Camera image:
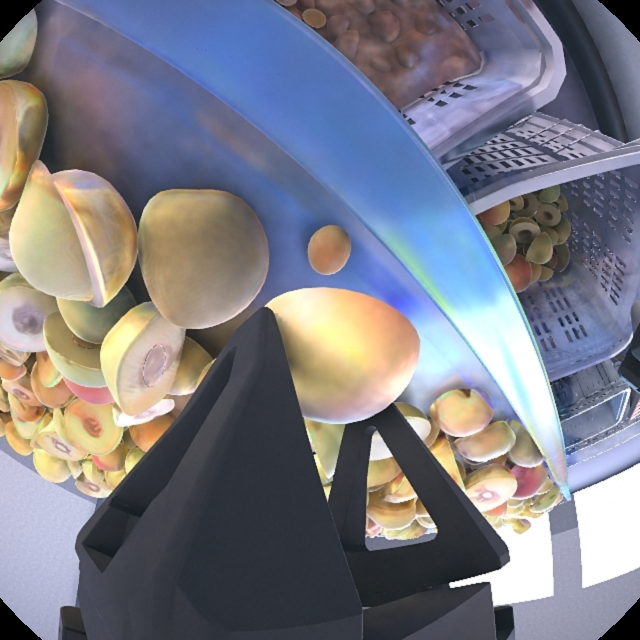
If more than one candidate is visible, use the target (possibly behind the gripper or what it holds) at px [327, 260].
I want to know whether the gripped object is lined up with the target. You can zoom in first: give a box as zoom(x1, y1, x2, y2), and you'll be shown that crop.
zoom(190, 140, 500, 450)
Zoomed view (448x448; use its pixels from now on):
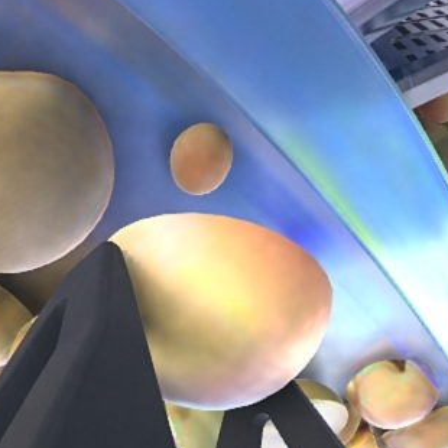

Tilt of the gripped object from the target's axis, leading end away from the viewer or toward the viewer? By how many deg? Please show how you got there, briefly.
If it were straight, the gripped object would be seen about 51° from end-on
It's seen about 57° from end-on
Its tail end leans 57 - 51 = 6° away from the viewer, so its leading end points toward the viewer
So: Toward, 6 degrees

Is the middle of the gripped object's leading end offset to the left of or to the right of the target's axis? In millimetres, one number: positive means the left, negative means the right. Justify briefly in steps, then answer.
Leading end at (210, 297), target at (199, 174)
Gap along the axis ≈ 34.1 mm
Pushed straight on, it lands at (216, 205)
Its miss has a component of 19.4 px to the right
Scale that way ≈ 3.54 px/mm
Offset = 19.4 / 3.54 = 5.5 mm
So: -5.5

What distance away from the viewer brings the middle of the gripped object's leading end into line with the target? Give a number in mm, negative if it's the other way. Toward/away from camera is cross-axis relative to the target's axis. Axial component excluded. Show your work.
Leading end at (210, 297), target at (199, 174)
Gap along the axis ≈ 34.1 mm
Pushed straight on, it lands at (216, 205)
Its miss has a component of 29.2 px away from the viewer
Scale that way ≈ 2.82 px/mm
Offset = 29.2 / 2.82 = 10.4 mm
So: -10.4

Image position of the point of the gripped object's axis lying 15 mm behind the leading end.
(201, 354)

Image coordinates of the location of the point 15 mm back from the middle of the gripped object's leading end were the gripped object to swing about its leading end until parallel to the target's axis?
(207, 352)

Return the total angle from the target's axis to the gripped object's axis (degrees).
7 degrees
